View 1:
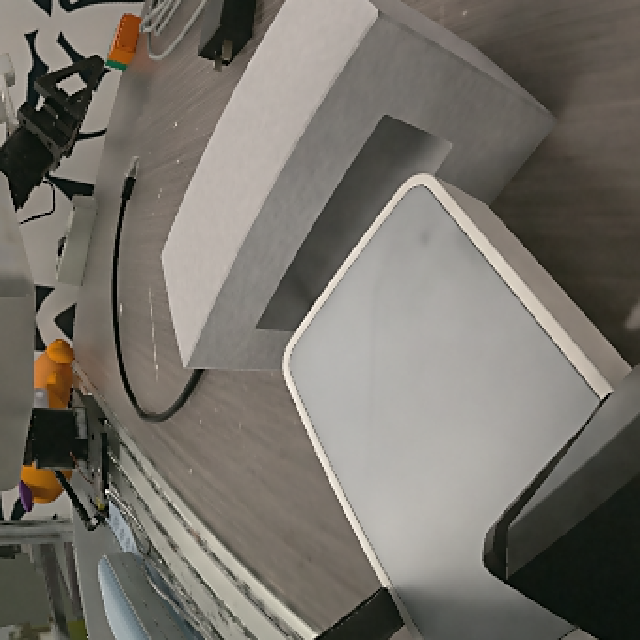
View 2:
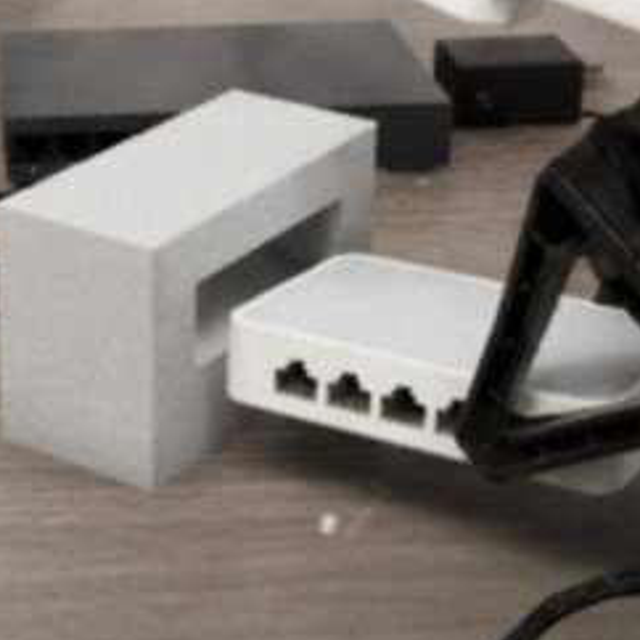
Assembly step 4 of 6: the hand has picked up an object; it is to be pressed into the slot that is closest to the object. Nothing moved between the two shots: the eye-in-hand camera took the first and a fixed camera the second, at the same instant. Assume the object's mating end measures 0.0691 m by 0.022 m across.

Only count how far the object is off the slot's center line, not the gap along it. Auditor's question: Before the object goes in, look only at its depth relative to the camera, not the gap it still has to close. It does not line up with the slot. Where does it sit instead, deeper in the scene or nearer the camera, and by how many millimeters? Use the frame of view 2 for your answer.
Nearer the camera, 0.8 mm
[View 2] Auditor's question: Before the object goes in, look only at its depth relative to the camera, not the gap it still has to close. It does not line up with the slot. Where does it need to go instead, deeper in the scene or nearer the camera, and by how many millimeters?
Deeper in the scene, 0.8 mm
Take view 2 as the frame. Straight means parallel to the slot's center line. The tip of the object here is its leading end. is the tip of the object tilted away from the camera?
no
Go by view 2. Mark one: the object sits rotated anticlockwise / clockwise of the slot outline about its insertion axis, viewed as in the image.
clockwise
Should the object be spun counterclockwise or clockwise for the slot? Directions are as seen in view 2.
Counterclockwise
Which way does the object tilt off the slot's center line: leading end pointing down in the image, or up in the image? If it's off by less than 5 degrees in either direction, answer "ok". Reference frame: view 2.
ok
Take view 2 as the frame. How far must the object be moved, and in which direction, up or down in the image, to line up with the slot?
9.3 mm up
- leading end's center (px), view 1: (369, 276)
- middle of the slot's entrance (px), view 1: (346, 240)
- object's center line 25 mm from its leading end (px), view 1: (409, 343)
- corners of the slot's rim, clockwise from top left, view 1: (384, 113), (456, 144), (323, 333), (254, 328)
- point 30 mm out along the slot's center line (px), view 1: (392, 324)
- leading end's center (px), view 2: (283, 320)
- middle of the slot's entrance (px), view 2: (271, 280)
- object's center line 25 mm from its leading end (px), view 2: (368, 340)
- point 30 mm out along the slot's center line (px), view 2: (370, 308)
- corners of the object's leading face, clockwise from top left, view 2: (225, 312), (339, 252), (335, 326), (222, 393)
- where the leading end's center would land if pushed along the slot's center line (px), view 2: (260, 313)
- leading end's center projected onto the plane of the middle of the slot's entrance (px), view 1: (360, 258)
